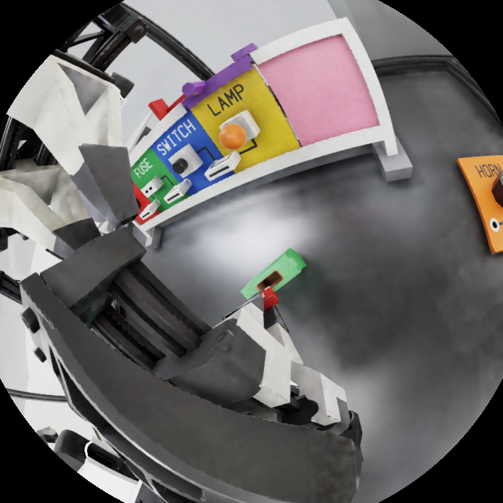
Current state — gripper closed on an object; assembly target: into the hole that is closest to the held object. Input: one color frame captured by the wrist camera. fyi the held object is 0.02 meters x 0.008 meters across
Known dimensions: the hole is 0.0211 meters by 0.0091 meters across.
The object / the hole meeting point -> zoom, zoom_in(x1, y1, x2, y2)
zoom_in(210, 220, 310, 320)
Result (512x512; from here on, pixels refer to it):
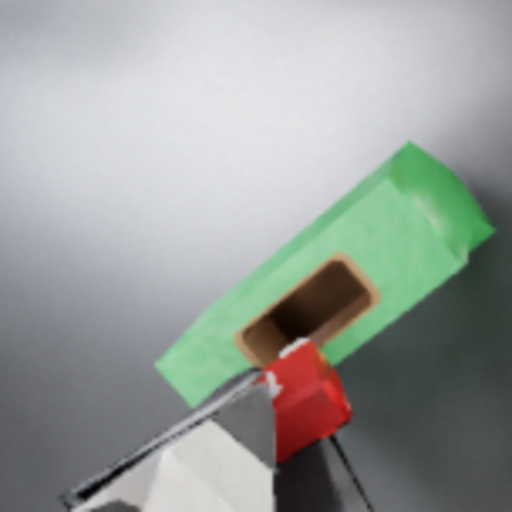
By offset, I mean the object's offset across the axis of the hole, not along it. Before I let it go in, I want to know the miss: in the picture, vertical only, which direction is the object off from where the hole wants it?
Down
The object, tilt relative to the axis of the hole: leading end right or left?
Left
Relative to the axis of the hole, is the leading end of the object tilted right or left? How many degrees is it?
Left, 19°
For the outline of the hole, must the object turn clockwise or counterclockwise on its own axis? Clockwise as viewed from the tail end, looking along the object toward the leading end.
Counterclockwise
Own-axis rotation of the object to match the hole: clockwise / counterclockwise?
Counterclockwise
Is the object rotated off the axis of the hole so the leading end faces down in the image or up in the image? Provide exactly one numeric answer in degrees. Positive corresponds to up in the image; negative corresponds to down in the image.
2
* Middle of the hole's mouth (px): (305, 319)
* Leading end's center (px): (260, 364)
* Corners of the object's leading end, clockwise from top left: (214, 388), (303, 333), (307, 340), (219, 395)
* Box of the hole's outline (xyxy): [237, 255, 377, 378]
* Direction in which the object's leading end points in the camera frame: [-0.04, -0.22, 0.97]
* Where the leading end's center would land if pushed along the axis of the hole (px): (269, 352)
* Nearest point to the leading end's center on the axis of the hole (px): (298, 330)
